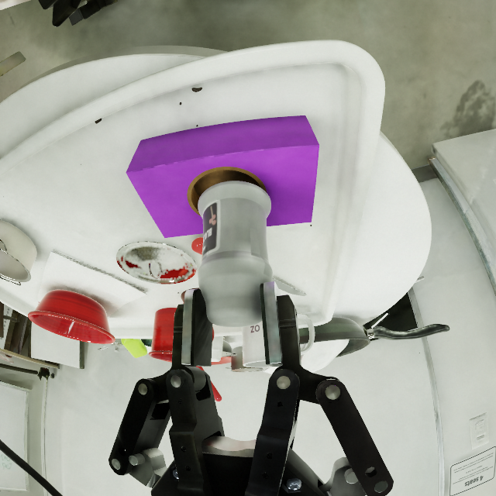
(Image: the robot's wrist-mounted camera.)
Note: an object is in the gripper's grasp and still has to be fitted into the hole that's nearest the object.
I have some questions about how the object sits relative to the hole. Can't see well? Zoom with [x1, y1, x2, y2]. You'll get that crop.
[80, 70, 350, 340]
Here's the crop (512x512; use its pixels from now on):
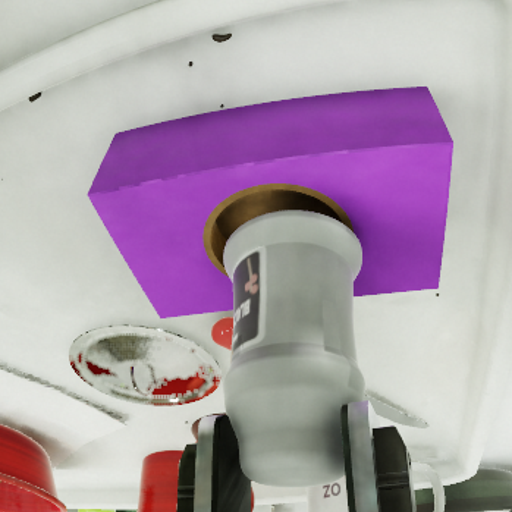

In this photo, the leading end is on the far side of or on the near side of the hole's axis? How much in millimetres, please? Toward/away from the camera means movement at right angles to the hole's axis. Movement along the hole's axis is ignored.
near side, 0.6 mm

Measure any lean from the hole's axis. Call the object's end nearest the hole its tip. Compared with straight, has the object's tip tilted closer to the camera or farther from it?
Closer to the camera.

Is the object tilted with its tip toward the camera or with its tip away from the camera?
It's tilted 5° with its tip toward the camera.

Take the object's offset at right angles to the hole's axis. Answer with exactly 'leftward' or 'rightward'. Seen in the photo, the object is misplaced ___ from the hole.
rightward

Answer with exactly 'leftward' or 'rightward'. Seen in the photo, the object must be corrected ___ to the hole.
leftward

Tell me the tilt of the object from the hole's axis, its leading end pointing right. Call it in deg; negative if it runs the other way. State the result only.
0

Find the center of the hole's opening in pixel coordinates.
(278, 242)

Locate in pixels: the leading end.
(292, 255)

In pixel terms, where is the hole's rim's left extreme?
(210, 243)

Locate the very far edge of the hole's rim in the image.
(279, 286)

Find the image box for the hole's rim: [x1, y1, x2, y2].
[210, 190, 346, 286]

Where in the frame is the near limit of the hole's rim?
(277, 189)

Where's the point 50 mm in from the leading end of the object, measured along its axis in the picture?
(294, 403)

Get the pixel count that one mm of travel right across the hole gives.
3.0

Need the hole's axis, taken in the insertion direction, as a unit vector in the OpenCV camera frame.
[-0.04, -0.83, 0.56]

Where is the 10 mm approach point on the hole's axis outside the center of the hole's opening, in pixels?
(278, 265)

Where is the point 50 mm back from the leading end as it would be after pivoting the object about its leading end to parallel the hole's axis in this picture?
(295, 396)

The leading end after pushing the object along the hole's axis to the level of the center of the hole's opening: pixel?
(292, 241)
